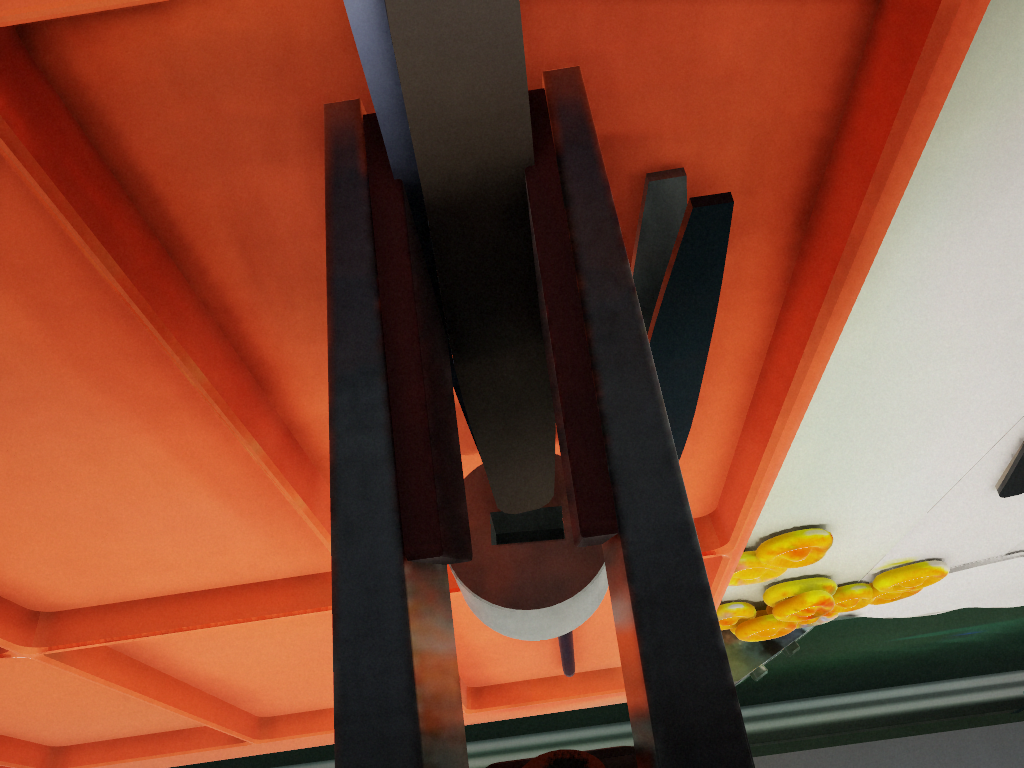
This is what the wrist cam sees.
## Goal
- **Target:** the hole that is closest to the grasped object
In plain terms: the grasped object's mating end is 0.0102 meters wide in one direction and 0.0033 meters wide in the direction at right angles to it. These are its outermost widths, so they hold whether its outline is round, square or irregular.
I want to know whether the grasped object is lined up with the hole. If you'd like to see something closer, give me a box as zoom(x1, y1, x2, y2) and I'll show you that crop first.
zoom(430, 400, 620, 590)
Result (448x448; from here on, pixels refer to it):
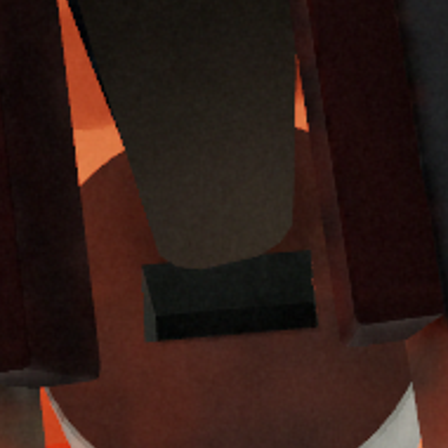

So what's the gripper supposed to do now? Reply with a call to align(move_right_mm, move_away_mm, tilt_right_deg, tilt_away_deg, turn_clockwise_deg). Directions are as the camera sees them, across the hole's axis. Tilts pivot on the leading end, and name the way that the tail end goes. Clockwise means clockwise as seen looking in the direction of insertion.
align(-0.5, 0.1, 0, 0, 9)
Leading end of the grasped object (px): (225, 242)
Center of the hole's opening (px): (228, 295)
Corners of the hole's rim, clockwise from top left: (141, 264), (310, 249), (318, 327), (144, 342)
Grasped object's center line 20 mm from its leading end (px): (199, 110)
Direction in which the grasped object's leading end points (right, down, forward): [0.09, 0.55, 0.83]
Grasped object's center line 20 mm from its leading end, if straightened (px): (201, 112)
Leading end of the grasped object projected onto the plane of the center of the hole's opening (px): (234, 295)
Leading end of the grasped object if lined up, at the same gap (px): (218, 242)
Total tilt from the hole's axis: 1°
